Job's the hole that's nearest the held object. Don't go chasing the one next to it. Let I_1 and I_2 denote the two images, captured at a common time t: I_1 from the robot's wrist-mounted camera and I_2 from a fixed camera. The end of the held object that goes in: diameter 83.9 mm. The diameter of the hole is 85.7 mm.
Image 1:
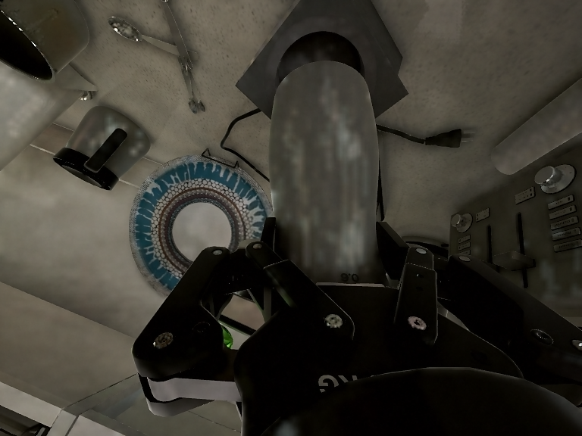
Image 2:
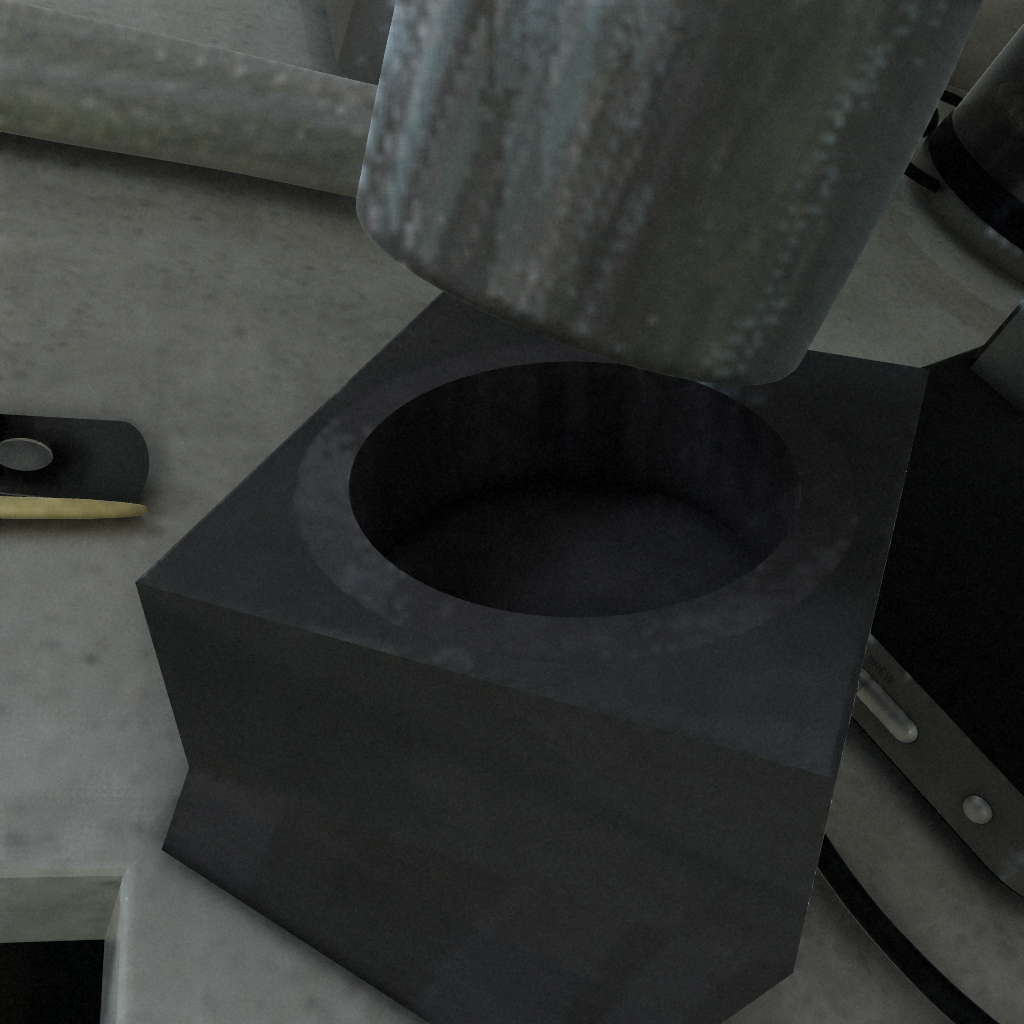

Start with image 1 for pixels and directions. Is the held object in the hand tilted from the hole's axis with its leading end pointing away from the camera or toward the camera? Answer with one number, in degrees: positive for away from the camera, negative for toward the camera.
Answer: -23
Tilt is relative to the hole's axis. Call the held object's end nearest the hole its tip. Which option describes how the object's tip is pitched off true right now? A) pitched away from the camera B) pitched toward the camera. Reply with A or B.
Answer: B
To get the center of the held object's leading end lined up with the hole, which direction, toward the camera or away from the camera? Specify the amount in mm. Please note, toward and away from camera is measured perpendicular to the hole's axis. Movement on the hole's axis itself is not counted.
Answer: 0.4 mm toward
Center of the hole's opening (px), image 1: [319, 86]
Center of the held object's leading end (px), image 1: [320, 102]
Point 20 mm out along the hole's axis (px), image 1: [319, 94]
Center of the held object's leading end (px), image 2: [574, 292]
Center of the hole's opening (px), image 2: [572, 468]
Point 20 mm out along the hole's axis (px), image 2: [573, 377]
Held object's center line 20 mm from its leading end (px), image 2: [616, 179]
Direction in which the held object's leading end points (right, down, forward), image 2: [-0.32, 0.86, 0.40]
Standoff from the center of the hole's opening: 36.4 mm
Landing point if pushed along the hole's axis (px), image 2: [572, 466]
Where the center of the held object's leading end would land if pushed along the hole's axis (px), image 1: [319, 87]
